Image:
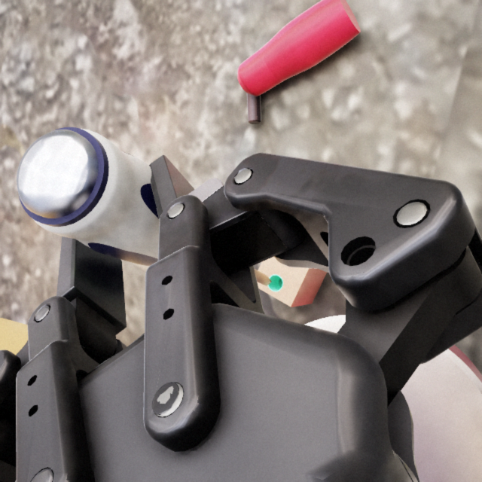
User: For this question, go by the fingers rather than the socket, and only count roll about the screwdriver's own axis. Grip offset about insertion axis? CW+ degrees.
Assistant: -11°
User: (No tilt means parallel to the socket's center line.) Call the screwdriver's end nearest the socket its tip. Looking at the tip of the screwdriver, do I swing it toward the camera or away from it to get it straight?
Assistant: Toward
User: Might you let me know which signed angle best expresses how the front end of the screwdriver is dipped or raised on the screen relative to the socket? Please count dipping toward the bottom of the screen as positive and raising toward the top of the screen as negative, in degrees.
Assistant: +9°
